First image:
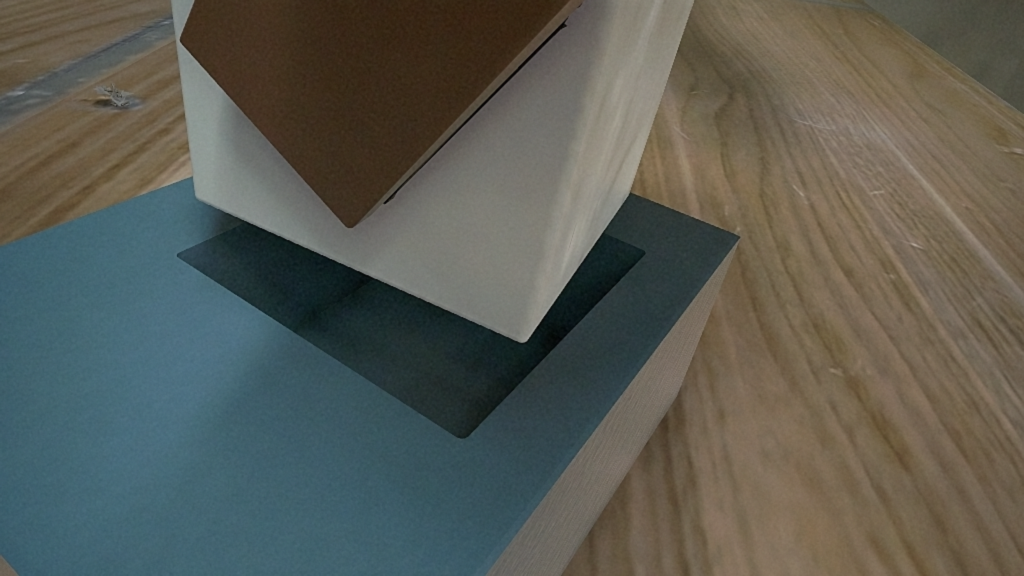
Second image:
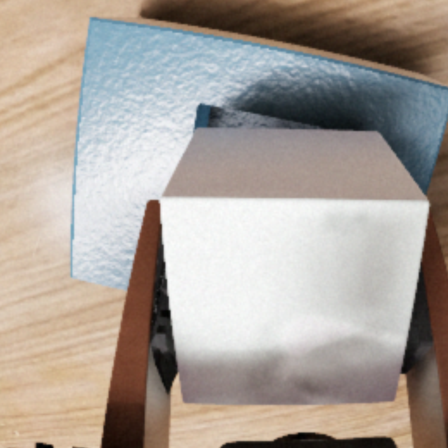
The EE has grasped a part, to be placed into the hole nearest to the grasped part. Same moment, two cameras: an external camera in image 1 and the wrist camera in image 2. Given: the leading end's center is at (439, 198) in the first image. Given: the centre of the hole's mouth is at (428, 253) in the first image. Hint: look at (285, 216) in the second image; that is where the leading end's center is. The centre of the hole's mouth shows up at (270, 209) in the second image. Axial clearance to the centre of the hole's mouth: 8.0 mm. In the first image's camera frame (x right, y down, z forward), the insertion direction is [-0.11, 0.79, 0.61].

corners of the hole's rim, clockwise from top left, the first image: (173, 254), (409, 148), (647, 251), (463, 441)
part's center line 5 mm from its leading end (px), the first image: (443, 172)
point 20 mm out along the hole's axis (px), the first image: (433, 144)
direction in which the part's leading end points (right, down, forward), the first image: [-0.19, 0.79, 0.58]
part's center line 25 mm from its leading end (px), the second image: (288, 257)
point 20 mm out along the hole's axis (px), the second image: (267, 234)
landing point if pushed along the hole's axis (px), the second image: (286, 206)
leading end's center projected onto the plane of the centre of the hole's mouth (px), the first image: (437, 238)

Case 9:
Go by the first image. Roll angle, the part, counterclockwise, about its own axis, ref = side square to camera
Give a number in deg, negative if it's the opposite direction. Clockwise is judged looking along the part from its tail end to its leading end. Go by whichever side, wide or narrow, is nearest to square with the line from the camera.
-26

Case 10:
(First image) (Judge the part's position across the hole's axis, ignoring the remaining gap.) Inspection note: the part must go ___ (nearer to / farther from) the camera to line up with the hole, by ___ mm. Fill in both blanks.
Nearer to, 4.8 mm

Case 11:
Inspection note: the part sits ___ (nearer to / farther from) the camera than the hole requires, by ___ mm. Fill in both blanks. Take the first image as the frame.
Farther from, 4.8 mm

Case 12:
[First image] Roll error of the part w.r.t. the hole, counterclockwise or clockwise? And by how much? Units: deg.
10° counterclockwise

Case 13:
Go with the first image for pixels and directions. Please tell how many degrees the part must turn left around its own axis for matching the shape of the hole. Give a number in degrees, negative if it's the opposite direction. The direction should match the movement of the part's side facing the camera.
10

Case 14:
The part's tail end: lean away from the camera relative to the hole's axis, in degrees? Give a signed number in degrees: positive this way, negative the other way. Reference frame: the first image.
1

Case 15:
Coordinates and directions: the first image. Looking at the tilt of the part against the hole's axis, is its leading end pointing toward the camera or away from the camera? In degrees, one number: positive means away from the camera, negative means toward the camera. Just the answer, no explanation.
-1

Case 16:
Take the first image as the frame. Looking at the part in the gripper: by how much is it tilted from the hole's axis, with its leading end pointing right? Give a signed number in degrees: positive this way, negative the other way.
-4

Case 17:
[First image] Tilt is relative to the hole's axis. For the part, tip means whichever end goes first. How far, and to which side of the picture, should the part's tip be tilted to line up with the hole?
4° to the right

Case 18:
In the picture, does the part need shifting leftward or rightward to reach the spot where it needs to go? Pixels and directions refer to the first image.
It needs shifting leftward.

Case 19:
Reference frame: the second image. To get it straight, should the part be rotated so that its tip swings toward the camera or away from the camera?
Away from the camera

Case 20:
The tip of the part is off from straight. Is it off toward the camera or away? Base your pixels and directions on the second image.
toward

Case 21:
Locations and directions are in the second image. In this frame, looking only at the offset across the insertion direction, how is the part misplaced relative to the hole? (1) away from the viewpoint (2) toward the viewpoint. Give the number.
2

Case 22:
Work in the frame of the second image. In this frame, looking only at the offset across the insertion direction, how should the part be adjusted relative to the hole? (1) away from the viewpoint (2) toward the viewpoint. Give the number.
1
